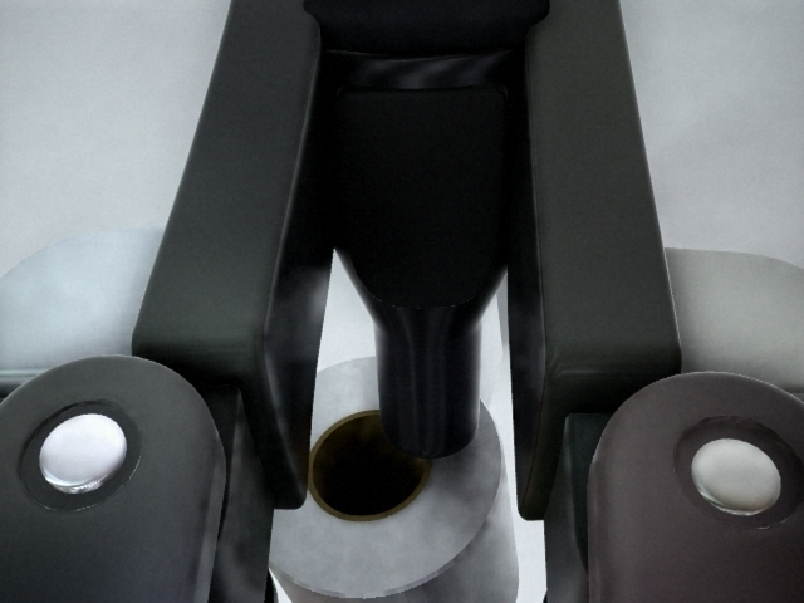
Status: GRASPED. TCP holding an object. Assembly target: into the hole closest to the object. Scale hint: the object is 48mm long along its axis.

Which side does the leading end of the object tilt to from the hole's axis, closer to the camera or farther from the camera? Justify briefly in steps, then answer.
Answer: Leading end at (429, 423)
30 mm back along its center line: (427, 194)
If it were straight, that would be at (383, 233)
The difference has a component of 31.0 px farther from the camera
At about 8.12 px/mm, that's 31.0 / 8.12 = 3.8 mm
Its back end leans asin(3.8 / 30) = 7° that way, so its leading end points closer to the camera
Answer: Closer
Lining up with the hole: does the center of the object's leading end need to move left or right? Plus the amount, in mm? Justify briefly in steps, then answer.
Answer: Leading end at (429, 423), hole at (368, 463)
Gap along the axis ≈ 3.2 mm
Pushed straight in, it lands at (433, 438)
Its miss has a component of 69.2 px right
Scale that way ≈ 8.91 px/mm
Offset = 69.2 / 8.91 = 7.8 mm
Answer: Left, 7.8 mm
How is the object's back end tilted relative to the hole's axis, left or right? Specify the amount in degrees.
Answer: Right, 9 deg
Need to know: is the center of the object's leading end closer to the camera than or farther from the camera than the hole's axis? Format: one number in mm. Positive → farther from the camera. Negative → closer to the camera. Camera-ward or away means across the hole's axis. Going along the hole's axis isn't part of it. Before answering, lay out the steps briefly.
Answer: Leading end at (429, 423), hole at (368, 463)
Gap along the axis ≈ 3.2 mm
Pushed straight in, it lands at (433, 438)
Its miss has a component of 4.5 px farther from the camera
Scale that way ≈ 7.69 px/mm
Offset = 4.5 / 7.69 = 0.6 mm
Answer: 0.6
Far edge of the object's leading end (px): (416, 388)
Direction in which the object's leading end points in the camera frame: [0.03, 0.76, 0.65]
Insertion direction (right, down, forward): [0.15, 0.64, 0.76]
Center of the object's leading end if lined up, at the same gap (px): (363, 448)
